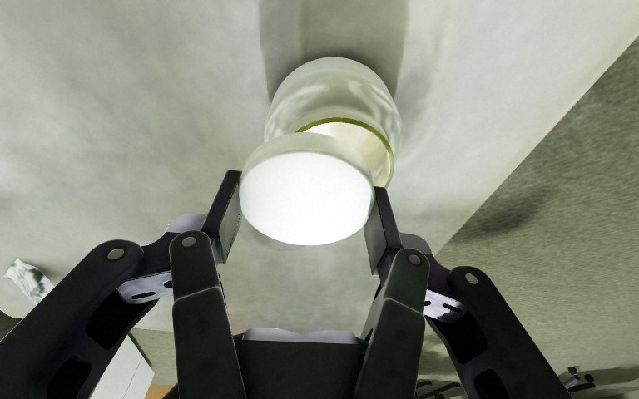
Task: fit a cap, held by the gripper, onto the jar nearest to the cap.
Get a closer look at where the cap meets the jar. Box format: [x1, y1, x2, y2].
[150, 20, 410, 280]
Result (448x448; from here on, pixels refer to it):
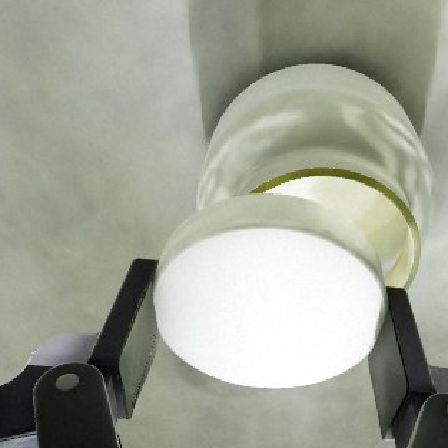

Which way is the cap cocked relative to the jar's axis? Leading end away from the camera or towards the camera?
towards

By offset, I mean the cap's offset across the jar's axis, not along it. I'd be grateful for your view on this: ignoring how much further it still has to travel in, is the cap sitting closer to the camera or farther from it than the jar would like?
farther

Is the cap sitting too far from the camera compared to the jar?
Yes

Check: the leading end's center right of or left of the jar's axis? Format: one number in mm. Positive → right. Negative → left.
-13.8

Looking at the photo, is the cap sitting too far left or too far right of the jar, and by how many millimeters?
Too far left, 13.8 mm

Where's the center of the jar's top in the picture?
[318, 266]

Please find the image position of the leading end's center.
[271, 290]

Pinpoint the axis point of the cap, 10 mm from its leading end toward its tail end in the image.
[270, 315]

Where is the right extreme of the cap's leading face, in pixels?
[381, 289]

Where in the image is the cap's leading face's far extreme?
[275, 357]

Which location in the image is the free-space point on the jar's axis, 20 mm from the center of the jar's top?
[321, 312]

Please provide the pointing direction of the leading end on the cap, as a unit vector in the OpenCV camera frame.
[0.01, -0.72, 0.70]

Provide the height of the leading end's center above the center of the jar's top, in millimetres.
5.6

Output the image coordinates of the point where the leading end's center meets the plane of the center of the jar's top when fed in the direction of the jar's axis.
[272, 278]
